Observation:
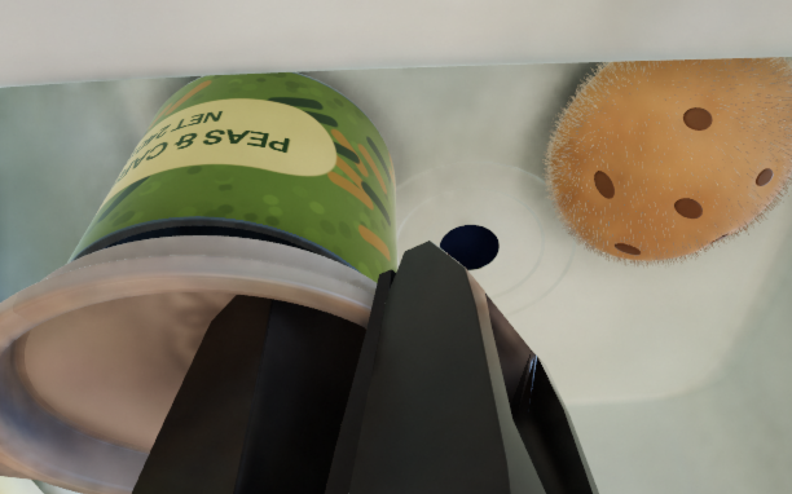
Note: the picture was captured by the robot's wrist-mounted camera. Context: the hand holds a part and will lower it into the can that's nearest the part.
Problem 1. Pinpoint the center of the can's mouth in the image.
(232, 350)
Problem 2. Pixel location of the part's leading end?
(228, 368)
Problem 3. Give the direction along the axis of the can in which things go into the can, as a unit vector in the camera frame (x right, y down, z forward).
[-0.04, -0.67, 0.75]
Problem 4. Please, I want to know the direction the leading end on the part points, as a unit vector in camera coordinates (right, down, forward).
[-0.10, -0.73, 0.68]
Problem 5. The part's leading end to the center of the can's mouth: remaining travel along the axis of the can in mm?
16 mm
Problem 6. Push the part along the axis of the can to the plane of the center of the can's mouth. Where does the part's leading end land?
(247, 293)
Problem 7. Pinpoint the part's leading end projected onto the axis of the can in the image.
(213, 425)
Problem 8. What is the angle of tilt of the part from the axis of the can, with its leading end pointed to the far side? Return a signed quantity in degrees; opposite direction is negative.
-4
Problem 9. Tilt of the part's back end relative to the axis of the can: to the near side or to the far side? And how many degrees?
4 degrees to the far side
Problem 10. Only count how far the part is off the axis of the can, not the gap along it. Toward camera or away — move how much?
16 mm away from the camera.
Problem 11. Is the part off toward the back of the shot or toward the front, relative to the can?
Toward the front
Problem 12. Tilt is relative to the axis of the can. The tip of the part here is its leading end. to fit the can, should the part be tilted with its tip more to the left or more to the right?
right
